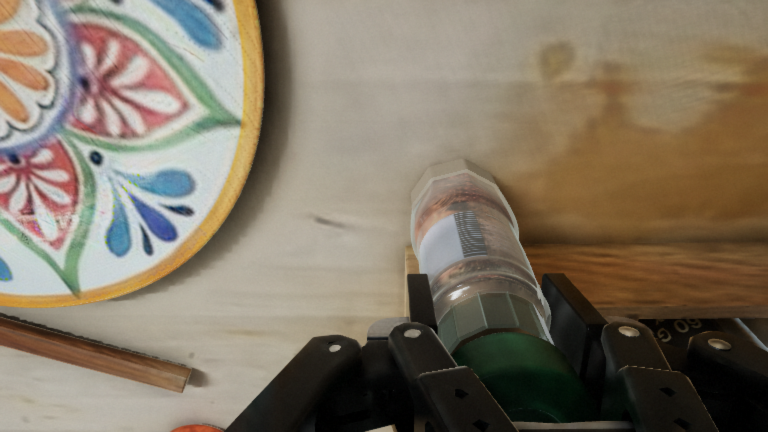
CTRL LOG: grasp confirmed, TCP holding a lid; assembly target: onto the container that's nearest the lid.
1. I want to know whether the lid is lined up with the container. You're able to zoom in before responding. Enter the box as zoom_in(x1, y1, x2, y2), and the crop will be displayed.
zoom_in(380, 192, 620, 432)
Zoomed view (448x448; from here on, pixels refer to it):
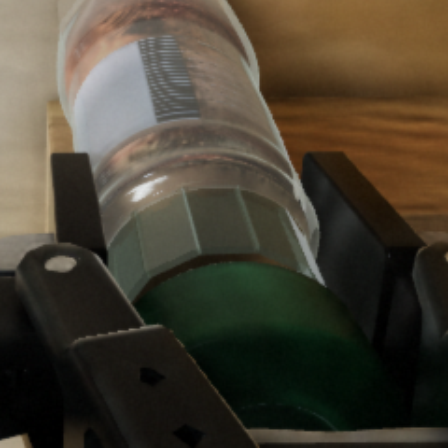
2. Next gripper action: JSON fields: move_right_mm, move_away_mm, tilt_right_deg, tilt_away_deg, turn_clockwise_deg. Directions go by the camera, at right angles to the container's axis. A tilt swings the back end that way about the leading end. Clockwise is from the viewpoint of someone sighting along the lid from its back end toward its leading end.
{"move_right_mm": 0.2, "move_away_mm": -1.8, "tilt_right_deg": -2, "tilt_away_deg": 9, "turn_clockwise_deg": 0}
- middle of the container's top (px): [221, 329]
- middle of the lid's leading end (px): [232, 374]
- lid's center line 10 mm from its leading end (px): [247, 422]
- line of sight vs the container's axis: 47°
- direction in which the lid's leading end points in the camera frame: [0.02, -0.33, 0.94]
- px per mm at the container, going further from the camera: 4.6
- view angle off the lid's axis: 41°
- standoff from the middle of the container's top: 7.2 mm
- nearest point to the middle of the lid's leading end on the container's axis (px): [231, 365]
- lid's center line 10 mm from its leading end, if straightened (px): [247, 430]
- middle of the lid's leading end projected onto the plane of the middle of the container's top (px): [222, 337]
